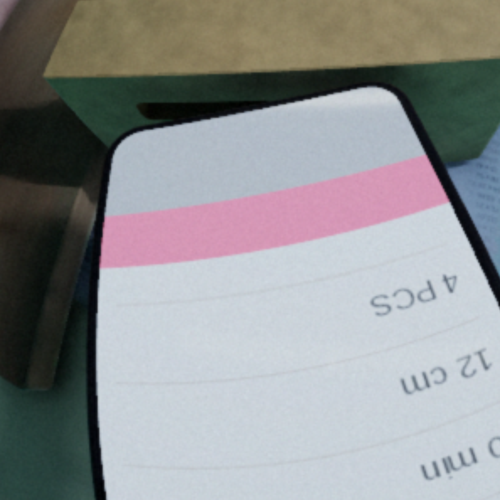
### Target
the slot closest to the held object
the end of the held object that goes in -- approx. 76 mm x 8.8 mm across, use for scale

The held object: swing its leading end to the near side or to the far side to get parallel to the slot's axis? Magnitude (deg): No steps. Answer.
Near side, 14 deg
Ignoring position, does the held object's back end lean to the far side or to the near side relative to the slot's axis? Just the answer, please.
Near side
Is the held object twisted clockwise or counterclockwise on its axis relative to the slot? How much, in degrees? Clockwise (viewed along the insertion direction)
0 deg
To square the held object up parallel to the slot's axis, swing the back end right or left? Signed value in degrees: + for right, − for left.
-9
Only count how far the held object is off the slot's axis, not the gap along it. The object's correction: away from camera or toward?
Away from the camera.
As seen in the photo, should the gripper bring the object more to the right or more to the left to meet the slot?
It should bring it more to the right.
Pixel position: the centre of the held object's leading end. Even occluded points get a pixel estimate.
(252, 113)
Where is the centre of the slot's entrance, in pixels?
(258, 110)
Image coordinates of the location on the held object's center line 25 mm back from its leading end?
(264, 197)
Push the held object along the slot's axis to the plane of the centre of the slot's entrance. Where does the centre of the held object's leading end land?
(255, 82)
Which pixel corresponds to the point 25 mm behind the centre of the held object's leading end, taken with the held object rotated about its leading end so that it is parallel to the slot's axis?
(246, 208)
